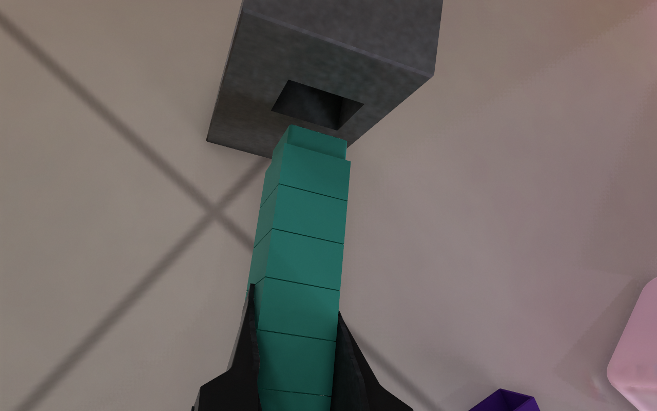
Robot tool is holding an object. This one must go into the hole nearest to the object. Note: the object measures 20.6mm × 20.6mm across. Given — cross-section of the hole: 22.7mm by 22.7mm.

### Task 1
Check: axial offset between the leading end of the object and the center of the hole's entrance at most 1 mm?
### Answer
no

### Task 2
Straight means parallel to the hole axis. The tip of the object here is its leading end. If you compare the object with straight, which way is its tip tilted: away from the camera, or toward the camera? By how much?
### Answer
Away from the camera, 9 degrees

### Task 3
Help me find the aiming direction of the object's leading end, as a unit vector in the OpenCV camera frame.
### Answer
[0.09, -0.91, 0.39]

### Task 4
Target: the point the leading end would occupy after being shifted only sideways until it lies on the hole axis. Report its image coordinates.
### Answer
(310, 134)

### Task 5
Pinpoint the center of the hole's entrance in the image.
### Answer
(315, 107)

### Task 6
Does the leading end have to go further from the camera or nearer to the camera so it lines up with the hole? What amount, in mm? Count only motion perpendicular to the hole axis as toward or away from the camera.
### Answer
9.2 mm nearer

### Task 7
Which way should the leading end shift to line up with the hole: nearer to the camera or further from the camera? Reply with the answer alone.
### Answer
nearer

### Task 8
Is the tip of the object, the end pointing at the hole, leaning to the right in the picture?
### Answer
No

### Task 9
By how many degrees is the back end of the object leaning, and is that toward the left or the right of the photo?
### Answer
3°, toward the right.

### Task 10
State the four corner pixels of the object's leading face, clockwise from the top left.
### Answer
(290, 122), (348, 140), (325, 165), (272, 150)

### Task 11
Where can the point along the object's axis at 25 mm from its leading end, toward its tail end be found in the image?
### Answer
(300, 219)

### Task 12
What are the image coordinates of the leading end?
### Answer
(309, 145)

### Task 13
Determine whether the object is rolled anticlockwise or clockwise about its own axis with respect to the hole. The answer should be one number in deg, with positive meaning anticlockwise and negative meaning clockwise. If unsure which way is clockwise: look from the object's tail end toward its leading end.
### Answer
-2
